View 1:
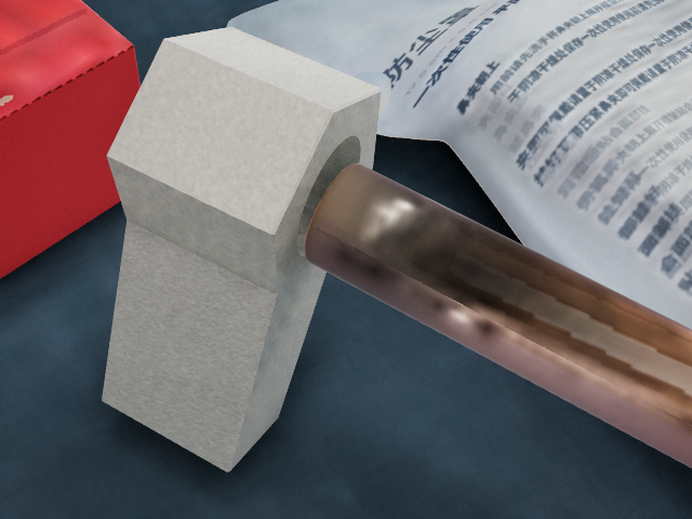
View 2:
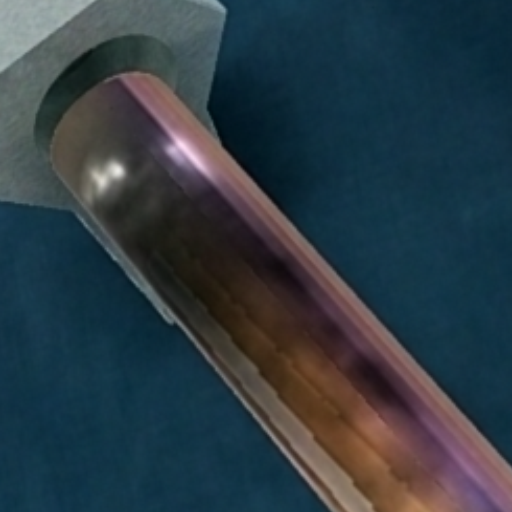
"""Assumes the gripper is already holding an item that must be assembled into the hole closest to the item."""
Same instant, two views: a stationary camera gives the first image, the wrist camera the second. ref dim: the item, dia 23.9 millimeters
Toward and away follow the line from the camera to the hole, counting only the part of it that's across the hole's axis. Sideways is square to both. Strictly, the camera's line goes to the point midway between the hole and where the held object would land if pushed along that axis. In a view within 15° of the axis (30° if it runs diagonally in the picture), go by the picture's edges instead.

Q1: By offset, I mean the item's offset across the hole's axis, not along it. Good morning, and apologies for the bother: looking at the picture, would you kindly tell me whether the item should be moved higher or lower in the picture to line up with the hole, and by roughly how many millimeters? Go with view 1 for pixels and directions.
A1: Higher, by 2.7 mm

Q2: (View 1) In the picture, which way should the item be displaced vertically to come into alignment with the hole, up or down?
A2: Up

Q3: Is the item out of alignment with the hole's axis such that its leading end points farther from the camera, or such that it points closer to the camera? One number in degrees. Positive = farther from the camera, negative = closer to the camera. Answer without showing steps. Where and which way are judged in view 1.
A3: -1

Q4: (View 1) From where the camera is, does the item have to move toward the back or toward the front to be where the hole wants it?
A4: back

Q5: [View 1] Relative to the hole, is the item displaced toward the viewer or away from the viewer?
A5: Toward the viewer

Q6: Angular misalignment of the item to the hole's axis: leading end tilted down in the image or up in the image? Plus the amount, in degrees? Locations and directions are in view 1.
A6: 3 degrees up

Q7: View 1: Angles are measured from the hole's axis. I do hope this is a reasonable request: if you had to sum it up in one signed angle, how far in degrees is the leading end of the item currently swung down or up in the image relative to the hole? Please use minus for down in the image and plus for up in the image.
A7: +3°
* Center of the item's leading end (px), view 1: (329, 210)
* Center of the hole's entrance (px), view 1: (329, 197)
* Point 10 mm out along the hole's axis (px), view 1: (370, 215)
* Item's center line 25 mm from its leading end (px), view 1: (432, 263)
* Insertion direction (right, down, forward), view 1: [-0.88, -0.42, 0.23]
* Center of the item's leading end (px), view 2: (106, 123)
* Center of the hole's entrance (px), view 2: (107, 104)
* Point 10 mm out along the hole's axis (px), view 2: (139, 141)
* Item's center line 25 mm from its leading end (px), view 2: (190, 221)
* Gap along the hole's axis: 1.5 mm
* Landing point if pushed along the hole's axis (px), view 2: (101, 118)
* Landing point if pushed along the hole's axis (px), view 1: (323, 207)
